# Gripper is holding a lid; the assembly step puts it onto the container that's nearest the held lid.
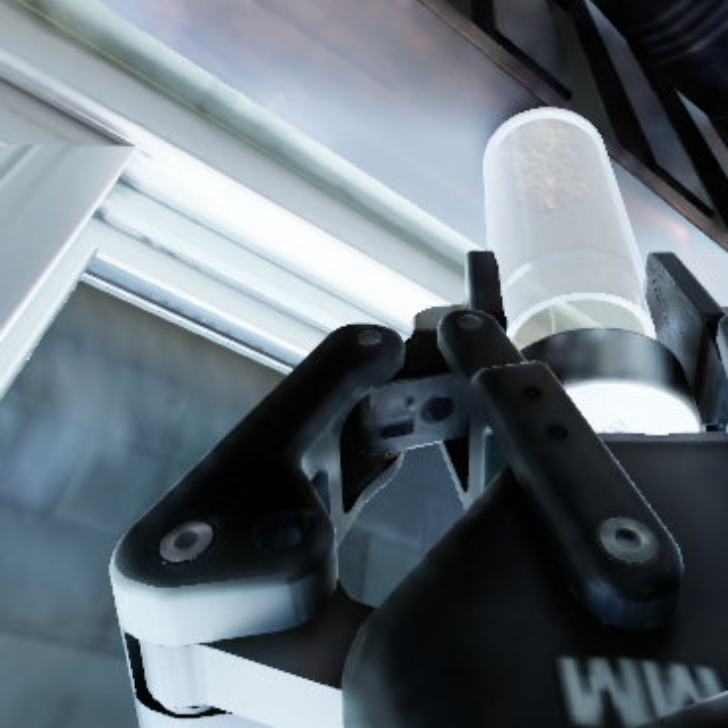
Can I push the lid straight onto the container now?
Not yet. Shift the lid 4.8 mm away from the camera. Then push it straight on.
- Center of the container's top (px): (578, 347)
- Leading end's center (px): (586, 394)
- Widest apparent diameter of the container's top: 154 px
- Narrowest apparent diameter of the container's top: 100 px
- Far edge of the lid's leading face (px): (597, 449)
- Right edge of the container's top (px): (656, 334)
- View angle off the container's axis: 50°
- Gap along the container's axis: 17.5 mm
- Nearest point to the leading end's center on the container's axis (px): (590, 406)
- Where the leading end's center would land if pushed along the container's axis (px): (575, 334)
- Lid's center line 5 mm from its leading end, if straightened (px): (590, 413)
